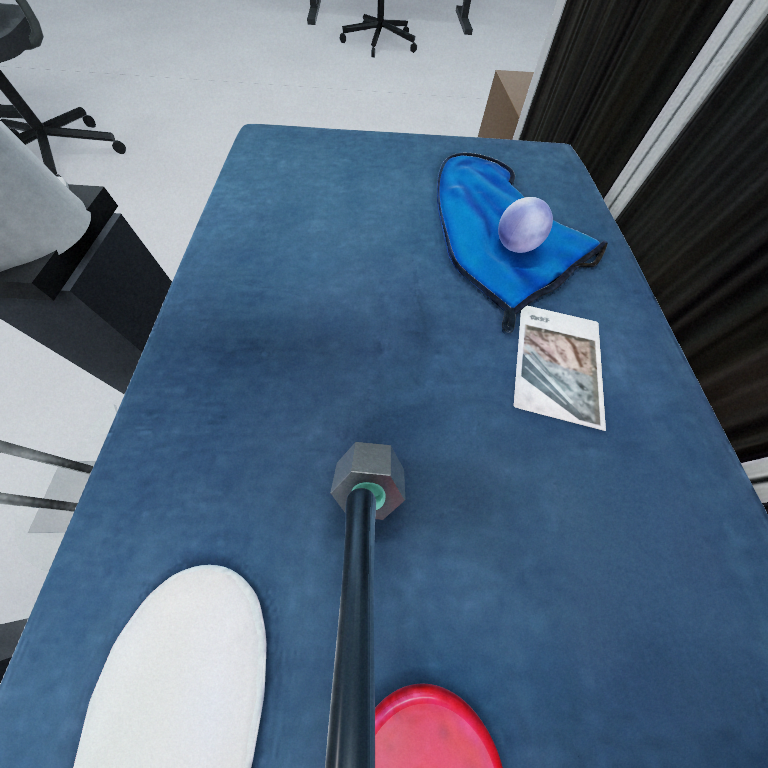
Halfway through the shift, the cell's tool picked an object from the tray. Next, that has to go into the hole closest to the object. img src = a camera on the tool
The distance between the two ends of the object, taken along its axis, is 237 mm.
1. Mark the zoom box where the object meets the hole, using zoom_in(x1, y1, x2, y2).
zoom_in(250, 470, 470, 690)
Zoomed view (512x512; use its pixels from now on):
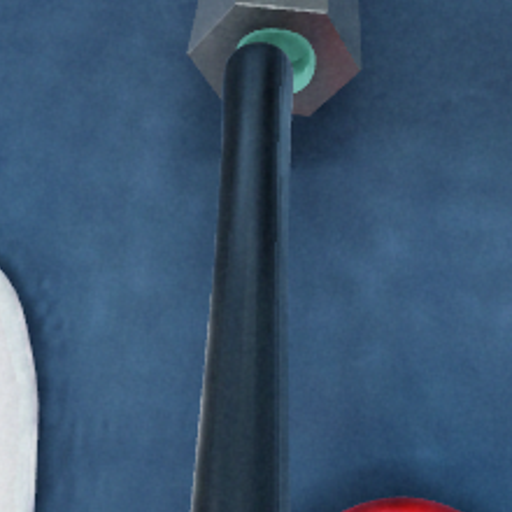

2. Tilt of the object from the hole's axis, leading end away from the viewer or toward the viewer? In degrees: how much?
away, 2°

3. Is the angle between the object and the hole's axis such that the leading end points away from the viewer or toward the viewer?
away

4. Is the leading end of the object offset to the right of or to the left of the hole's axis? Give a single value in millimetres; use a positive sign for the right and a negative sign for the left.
-4.5

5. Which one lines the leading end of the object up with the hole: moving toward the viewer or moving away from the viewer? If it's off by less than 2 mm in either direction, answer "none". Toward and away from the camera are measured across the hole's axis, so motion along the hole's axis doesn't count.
away

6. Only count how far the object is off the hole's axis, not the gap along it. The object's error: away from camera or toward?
Toward the camera.

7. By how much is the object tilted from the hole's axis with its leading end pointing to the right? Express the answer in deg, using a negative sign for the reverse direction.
-3

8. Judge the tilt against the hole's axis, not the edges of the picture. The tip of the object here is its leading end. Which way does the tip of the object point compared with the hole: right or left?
Left
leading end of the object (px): (258, 66)
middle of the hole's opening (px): (274, 63)
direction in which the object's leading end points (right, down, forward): [-0.03, -0.47, 0.88]

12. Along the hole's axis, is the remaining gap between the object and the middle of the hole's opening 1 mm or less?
no
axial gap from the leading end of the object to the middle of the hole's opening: 6.5 mm
